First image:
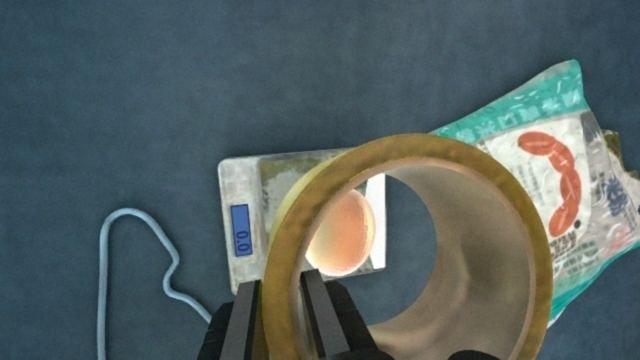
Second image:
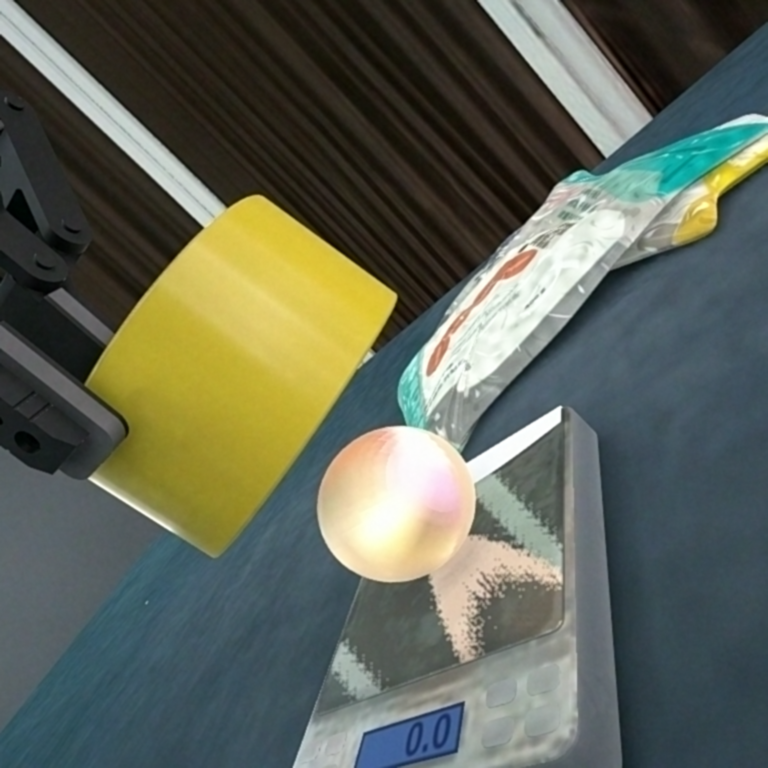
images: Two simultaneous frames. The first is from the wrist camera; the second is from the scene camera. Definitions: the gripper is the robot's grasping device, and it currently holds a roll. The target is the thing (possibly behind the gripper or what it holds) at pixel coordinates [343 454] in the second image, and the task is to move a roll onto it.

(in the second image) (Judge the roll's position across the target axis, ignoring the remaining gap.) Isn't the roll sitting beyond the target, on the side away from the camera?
Yes

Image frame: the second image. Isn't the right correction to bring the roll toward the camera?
Yes

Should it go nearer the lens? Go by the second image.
Yes

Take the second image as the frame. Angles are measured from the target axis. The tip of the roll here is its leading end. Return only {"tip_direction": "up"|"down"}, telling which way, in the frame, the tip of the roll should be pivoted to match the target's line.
{"tip_direction": "down"}

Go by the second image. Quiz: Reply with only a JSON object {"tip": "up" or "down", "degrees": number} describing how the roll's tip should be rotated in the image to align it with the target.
{"tip": "down", "degrees": 8}

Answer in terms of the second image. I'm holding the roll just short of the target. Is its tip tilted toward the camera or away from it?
Toward the camera.
